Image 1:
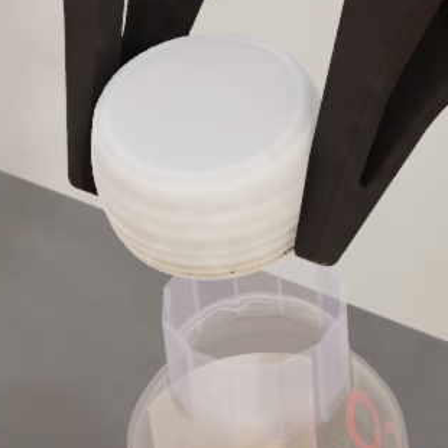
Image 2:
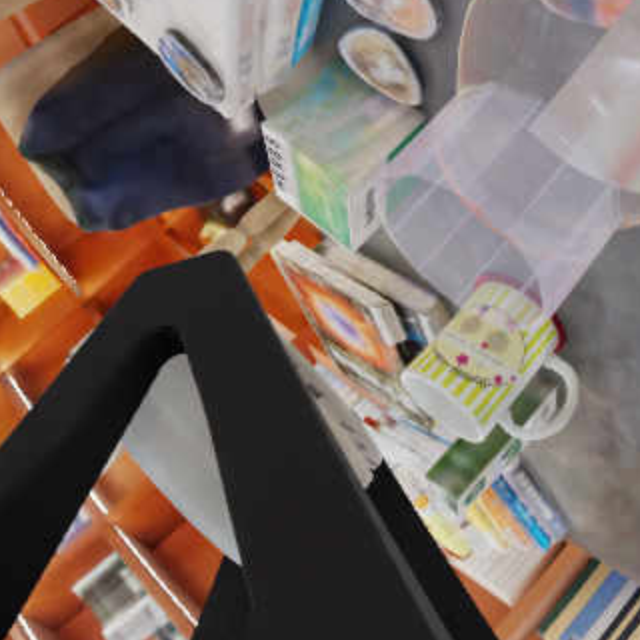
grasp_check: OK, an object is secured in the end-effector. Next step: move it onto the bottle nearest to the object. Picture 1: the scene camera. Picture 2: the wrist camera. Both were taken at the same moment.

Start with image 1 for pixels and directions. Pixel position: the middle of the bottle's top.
x=253, y=301
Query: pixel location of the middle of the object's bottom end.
x=218, y=201
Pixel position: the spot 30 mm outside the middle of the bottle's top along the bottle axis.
x=244, y=187
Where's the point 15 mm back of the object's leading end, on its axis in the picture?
x=209, y=142
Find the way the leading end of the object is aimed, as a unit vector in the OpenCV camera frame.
[0.18, 0.65, 0.74]
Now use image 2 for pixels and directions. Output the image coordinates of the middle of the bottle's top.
x=457, y=254
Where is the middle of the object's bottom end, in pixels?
x=292, y=371
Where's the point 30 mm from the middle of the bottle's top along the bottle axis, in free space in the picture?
x=328, y=393
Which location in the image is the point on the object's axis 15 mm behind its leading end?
x=216, y=438
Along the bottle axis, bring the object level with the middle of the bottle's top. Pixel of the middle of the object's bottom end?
x=426, y=233
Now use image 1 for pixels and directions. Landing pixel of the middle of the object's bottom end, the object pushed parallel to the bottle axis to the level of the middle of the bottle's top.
x=229, y=319
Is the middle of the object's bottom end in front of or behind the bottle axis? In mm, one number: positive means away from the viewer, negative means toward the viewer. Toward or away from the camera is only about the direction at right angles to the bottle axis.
-4.3
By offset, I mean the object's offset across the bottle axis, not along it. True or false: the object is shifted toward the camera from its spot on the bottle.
True
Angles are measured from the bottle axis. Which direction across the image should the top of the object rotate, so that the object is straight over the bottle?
Right
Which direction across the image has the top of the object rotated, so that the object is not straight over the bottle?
Left
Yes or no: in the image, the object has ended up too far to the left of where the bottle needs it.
Yes
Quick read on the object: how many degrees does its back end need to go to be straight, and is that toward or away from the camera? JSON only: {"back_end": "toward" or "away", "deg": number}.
{"back_end": "away", "deg": 2}
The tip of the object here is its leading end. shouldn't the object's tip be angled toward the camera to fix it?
yes
